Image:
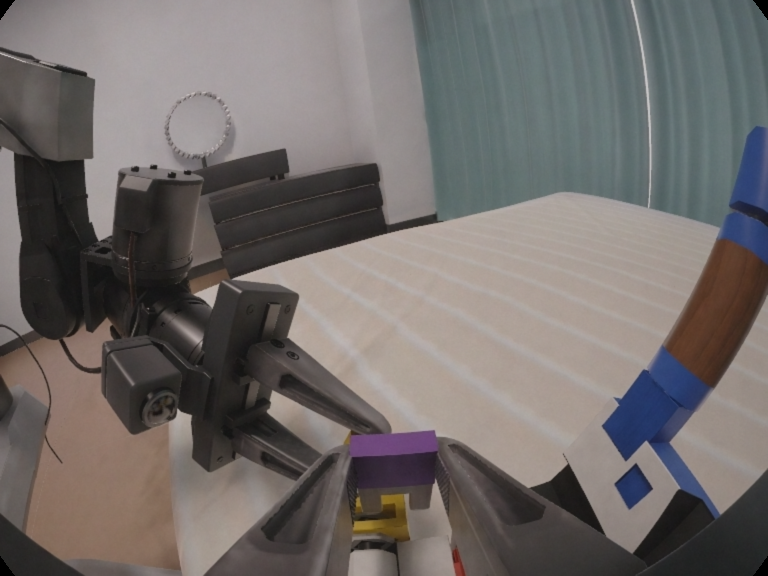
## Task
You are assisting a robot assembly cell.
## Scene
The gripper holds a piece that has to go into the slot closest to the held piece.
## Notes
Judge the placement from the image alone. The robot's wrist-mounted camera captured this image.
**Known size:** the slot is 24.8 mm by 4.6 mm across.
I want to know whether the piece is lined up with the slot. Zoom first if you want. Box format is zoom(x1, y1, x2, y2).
zoom(300, 366, 510, 576)
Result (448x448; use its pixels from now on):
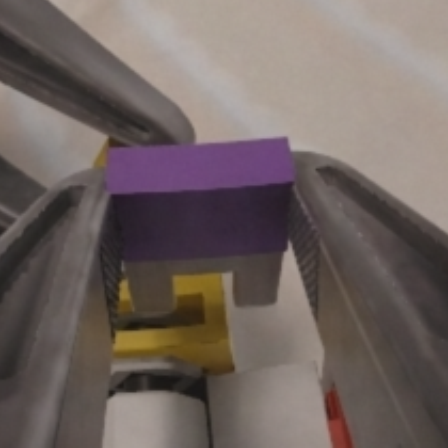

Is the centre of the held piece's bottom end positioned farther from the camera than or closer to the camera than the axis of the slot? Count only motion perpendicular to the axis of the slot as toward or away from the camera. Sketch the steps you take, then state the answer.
Lower end at (204, 307), slot at (134, 314)
Gap along the axis ≈ 2.5 mm
Pushed straight in, it lands at (206, 313)
Its miss has a component of 18.2 px closer to the camera
Scale that way ≈ 4.78 px/mm
Offset = 18.2 / 4.78 = 3.8 mm
Answer: Closer

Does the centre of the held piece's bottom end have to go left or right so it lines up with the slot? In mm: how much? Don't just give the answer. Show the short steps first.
Lower end at (204, 307), slot at (134, 314)
Gap along the axis ≈ 2.5 mm
Pushed straight in, it lands at (206, 313)
Its miss has a component of 68.6 px right
Scale that way ≈ 5.69 px/mm
Offset = 68.6 / 5.69 = 12.1 mm
Answer: Left, 12.1 mm

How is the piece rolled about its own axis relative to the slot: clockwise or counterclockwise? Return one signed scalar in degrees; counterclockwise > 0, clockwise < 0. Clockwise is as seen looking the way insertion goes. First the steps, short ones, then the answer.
Across its lower end, its midline runs from (139, 310) to (270, 302)
Matched to the slot, that would run from (139, 311) to (270, 301)
So it's rolled about 1° clockwise
Answer: -1

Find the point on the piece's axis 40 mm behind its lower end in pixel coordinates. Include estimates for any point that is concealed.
(200, 176)

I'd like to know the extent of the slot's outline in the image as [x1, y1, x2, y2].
[65, 293, 206, 333]

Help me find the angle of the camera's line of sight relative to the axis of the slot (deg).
27 degrees

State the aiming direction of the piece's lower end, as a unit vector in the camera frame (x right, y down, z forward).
[0.04, 0.91, 0.41]
